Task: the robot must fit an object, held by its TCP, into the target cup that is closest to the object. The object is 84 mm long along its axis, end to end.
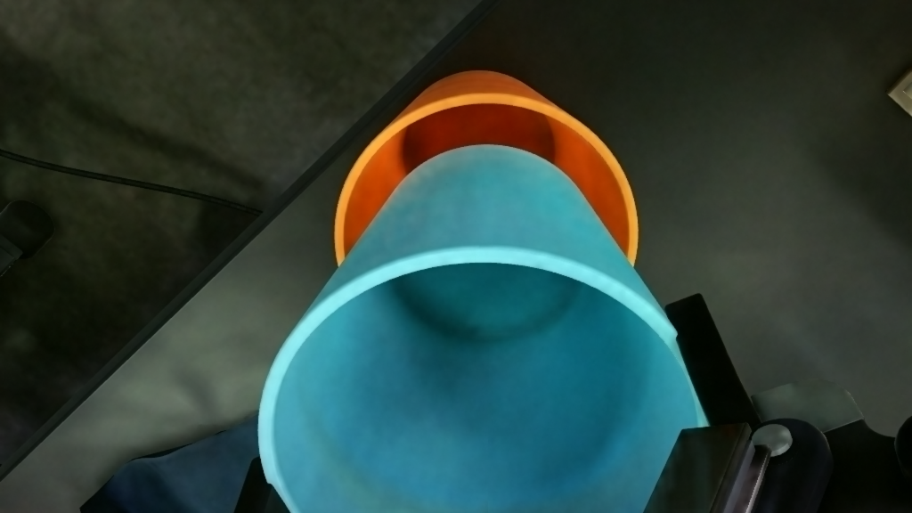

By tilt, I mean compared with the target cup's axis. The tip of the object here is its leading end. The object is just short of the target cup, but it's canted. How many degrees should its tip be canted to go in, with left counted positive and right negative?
+2°
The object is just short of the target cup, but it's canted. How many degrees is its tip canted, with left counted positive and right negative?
-2°
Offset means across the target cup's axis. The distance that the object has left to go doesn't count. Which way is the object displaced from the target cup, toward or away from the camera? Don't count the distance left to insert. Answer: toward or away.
toward
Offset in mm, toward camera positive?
1.0 mm
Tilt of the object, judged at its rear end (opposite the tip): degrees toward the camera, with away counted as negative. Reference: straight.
-2°
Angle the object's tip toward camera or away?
away
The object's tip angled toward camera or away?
toward
